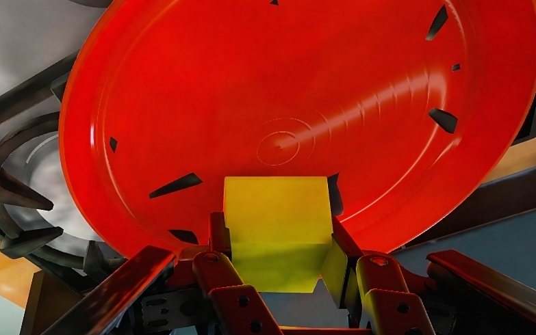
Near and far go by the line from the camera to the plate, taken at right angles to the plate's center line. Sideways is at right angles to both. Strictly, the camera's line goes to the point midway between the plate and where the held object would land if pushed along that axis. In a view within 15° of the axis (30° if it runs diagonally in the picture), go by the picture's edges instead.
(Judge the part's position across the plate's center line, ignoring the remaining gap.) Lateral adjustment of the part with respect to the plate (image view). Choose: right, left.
Right
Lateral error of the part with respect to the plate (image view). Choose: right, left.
Left
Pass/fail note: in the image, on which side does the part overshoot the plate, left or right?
Left
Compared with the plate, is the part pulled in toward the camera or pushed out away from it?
Pushed out
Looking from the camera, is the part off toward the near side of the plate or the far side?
Far side
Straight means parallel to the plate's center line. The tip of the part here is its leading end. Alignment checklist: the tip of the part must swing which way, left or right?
left
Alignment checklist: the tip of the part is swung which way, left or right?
right
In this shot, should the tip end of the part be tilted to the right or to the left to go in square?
It should be tilted to the left.
